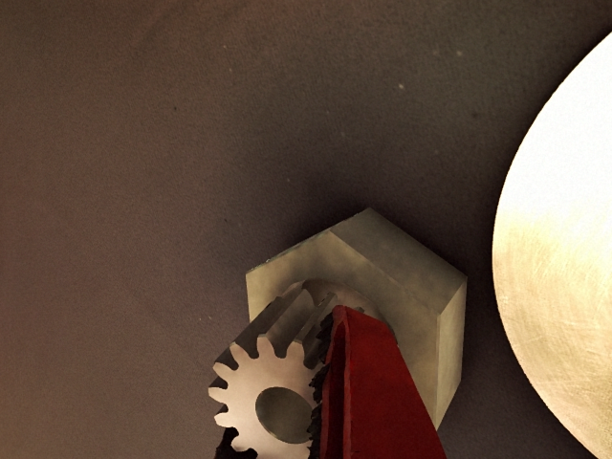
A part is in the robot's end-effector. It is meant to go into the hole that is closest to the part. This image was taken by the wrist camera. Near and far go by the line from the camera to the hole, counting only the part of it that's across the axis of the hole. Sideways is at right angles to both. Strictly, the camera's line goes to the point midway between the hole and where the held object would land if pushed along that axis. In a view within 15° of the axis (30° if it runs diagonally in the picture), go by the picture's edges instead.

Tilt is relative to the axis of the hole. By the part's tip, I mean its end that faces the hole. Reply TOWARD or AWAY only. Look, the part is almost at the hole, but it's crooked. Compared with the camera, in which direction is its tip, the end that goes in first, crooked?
AWAY
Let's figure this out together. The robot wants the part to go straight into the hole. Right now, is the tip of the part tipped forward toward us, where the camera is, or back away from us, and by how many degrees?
Back away from us, 7 degrees.
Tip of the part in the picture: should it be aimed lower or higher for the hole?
lower
